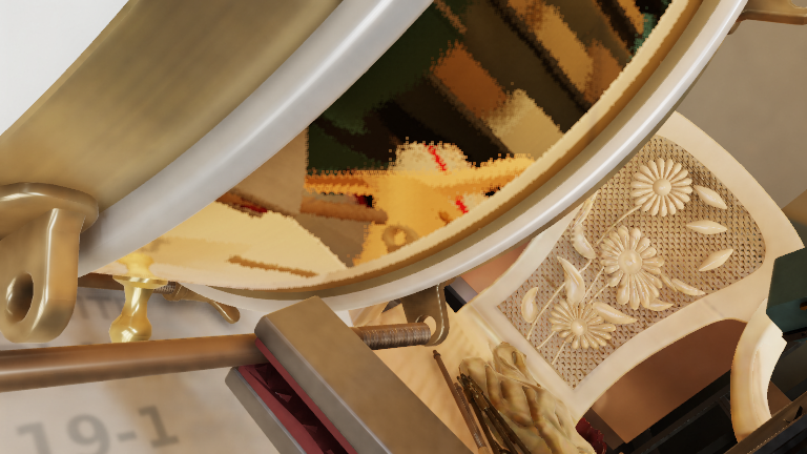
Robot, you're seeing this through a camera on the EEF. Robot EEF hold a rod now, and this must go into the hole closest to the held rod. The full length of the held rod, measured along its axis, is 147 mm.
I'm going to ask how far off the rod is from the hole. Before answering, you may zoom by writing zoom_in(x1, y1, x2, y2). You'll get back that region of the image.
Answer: zoom_in(340, 250, 490, 400)
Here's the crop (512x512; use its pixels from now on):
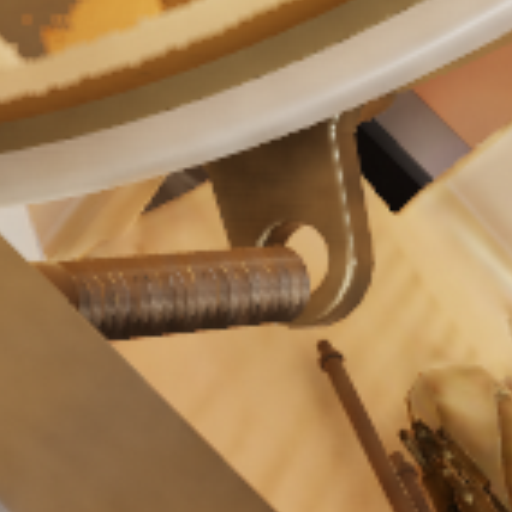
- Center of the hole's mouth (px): (293, 259)
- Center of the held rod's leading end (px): (287, 283)
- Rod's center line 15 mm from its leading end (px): (157, 294)
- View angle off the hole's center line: 29 degrees
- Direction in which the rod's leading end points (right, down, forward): [0.70, 0.08, 0.71]
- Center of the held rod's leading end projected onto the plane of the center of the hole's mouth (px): (352, 287)

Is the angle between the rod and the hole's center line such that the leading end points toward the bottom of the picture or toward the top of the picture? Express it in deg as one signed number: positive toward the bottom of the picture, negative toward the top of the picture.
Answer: -6

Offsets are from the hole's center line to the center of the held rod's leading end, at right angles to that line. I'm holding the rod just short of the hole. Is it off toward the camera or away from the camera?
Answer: It's off toward the camera.

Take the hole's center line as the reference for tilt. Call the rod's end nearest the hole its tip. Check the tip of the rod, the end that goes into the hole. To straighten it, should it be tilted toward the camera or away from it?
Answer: Away from it

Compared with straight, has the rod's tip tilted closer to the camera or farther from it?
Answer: Closer to the camera.
